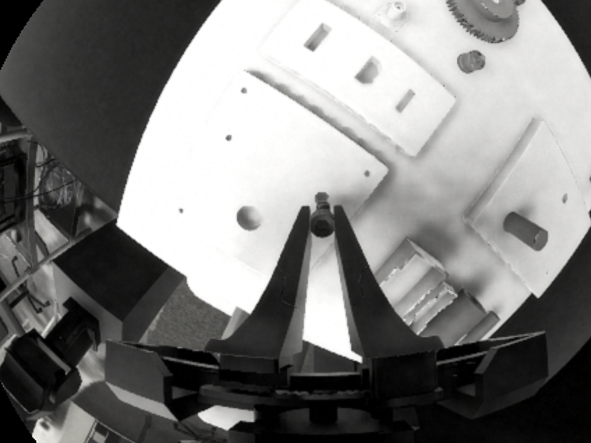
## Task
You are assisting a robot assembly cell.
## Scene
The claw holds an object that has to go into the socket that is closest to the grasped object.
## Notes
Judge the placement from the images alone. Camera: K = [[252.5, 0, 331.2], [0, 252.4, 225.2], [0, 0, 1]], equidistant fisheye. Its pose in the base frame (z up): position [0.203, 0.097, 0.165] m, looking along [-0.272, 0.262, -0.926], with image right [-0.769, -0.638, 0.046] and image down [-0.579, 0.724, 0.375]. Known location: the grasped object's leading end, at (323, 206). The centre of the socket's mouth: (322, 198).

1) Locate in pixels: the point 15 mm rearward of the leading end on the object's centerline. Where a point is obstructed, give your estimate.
(322, 216)
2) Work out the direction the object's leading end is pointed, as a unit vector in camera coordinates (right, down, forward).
[-0.02, -0.41, 0.91]
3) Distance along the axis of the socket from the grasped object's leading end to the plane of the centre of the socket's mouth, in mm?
Can't tell exactly at this size: roughly 5 to 22 mm. A closer look would settle it.
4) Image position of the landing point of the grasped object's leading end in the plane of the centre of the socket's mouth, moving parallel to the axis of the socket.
(322, 202)
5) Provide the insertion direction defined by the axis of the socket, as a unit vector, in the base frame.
[0.00, 0.00, -1.00]
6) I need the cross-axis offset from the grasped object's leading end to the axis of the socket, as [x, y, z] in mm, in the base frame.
[2.0, -1.7, 0.0]
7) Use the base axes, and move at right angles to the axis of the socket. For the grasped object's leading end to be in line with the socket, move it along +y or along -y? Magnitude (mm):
2 mm -y
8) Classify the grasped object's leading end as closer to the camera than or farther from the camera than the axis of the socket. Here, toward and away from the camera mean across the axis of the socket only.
Farther
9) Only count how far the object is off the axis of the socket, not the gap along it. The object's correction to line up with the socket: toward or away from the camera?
Toward
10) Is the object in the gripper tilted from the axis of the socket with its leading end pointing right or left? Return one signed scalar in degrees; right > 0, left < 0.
2
